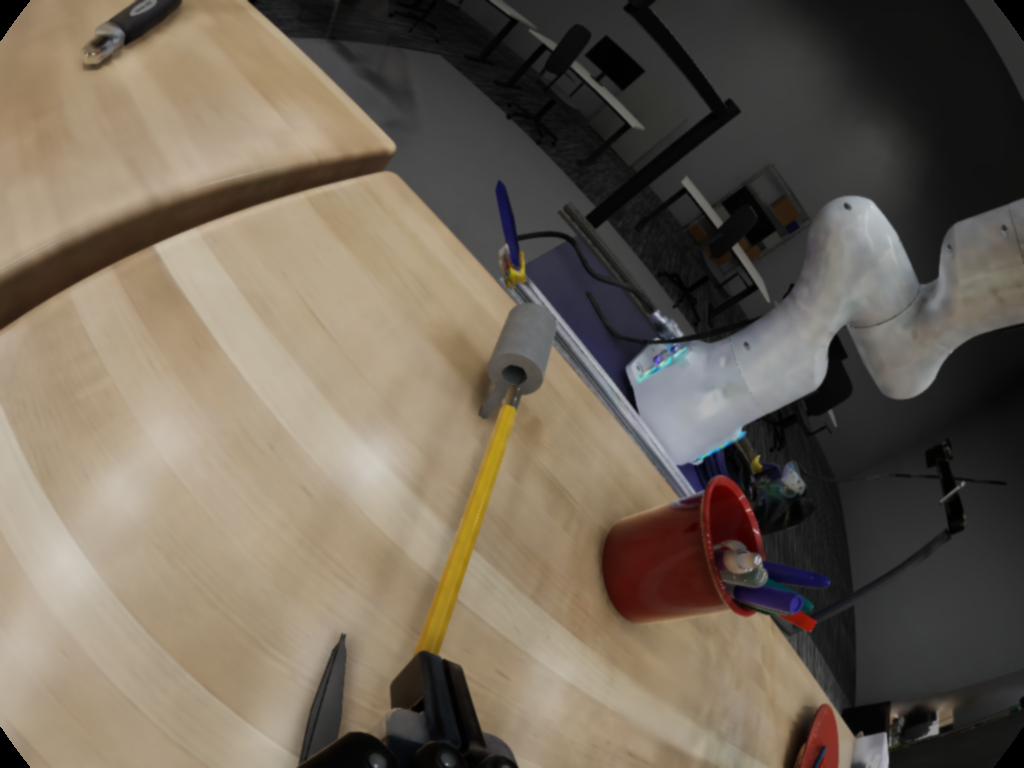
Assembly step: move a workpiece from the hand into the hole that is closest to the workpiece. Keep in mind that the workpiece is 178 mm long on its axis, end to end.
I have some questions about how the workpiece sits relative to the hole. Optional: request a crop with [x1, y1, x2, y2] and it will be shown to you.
[460, 340, 570, 450]
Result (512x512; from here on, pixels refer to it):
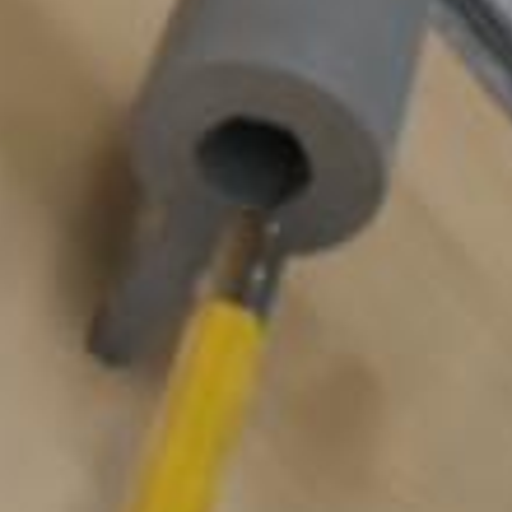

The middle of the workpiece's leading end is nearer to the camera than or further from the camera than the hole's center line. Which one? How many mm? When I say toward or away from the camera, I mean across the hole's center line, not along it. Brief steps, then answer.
Leading end at (261,227), hole at (254,163)
Gap along the axis ≈ 11.0 mm
Pushed straight in, it lands at (283,157)
Its miss has a component of 14.8 px nearer to the camera
Scale that way ≈ 6.5 px/mm
Offset = 14.8 / 6.5 = 2.3 mm
=> Nearer, 2.3 mm

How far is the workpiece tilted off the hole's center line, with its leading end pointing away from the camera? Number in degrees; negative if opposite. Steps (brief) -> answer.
Leading end at (261,227)
30 mm back along its center line: (189,442)
If it were straight, that would be at (191,446)
The difference has a component of 3.9 px nearer to the camera
At about 6.28 px/mm, that's 3.9 / 6.28 = 0.6 mm
Its tail end leans asin(0.6 / 30) = 1° that way, so its leading end points further from the camera
=> 1
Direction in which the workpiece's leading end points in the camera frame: [0.23, -0.67, 0.71]
